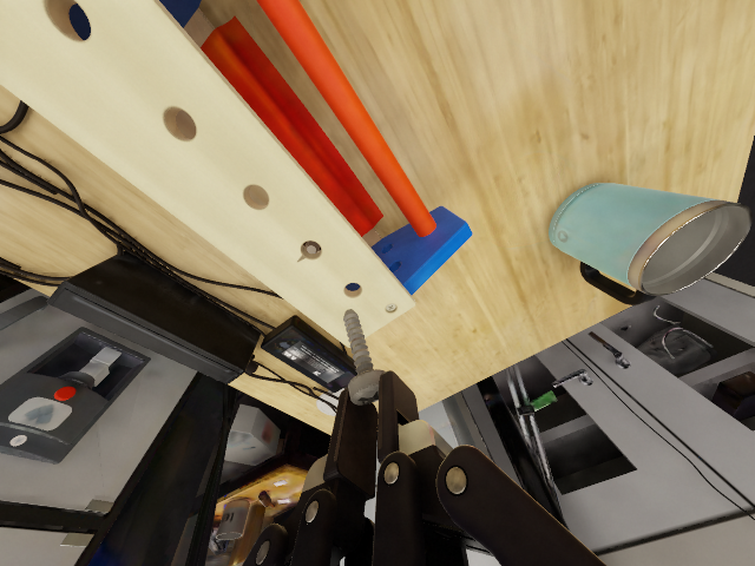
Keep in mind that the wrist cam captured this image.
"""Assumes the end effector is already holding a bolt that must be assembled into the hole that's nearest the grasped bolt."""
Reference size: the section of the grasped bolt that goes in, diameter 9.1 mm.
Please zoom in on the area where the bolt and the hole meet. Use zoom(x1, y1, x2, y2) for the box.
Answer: zoom(280, 250, 400, 370)
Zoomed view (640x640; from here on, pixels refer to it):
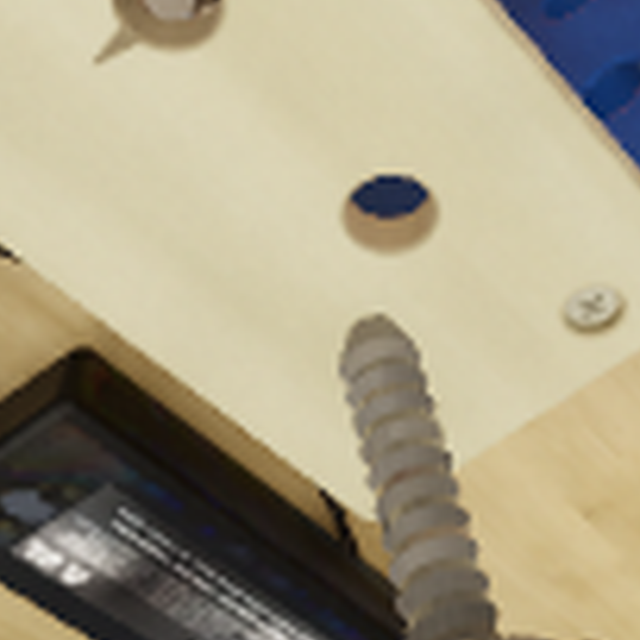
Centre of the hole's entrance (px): (390, 215)
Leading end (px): (370, 330)
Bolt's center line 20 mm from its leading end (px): (413, 483)
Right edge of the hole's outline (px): (436, 213)
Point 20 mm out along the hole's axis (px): (396, 308)
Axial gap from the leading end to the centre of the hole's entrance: 27.9 mm
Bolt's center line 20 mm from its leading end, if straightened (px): (375, 458)
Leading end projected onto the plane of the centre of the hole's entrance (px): (366, 196)
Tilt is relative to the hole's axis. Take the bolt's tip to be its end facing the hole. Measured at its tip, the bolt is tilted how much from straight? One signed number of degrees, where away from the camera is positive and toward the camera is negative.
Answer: -14°
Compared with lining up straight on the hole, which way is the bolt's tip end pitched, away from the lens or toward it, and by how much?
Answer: Toward the lens, 14°
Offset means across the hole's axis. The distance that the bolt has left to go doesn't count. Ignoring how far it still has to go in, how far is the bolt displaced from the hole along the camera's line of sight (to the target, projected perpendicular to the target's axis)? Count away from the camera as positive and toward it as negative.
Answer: -3.2 mm
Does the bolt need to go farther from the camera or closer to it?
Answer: Farther from the camera, by 3.2 mm.
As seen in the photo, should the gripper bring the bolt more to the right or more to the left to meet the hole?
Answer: It should bring it more to the right.
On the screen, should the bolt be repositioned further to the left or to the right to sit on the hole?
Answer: It should be repositioned further to the right.
